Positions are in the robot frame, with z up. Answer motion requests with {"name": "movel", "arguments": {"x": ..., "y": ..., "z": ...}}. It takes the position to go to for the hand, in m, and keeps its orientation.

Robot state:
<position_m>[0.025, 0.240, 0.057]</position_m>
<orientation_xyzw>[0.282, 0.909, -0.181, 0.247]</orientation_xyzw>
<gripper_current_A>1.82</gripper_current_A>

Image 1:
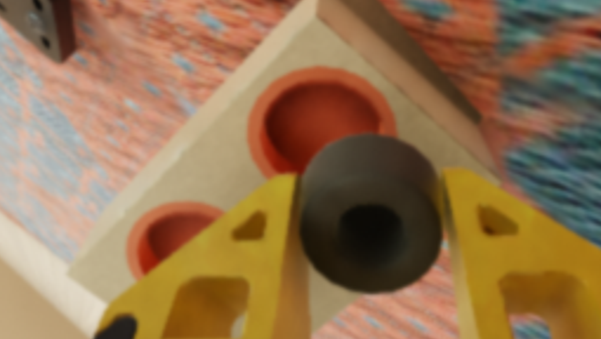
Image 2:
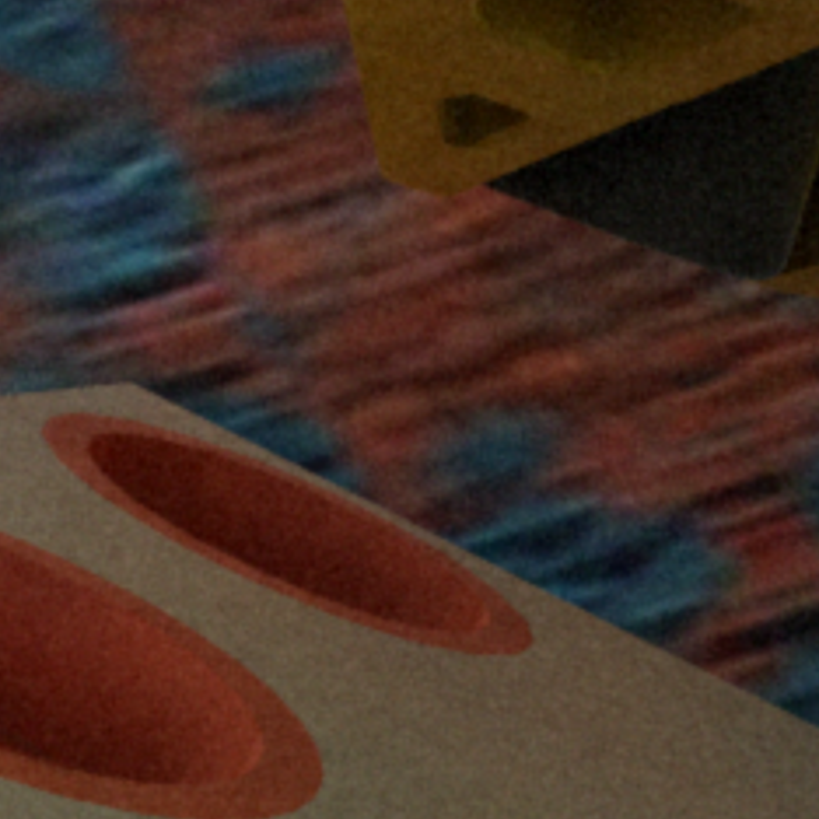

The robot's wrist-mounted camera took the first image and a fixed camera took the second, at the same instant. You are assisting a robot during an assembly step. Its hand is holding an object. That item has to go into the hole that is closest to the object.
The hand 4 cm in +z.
{"name": "movel", "arguments": {"x": 0.025, "y": 0.240, "z": 0.097}}
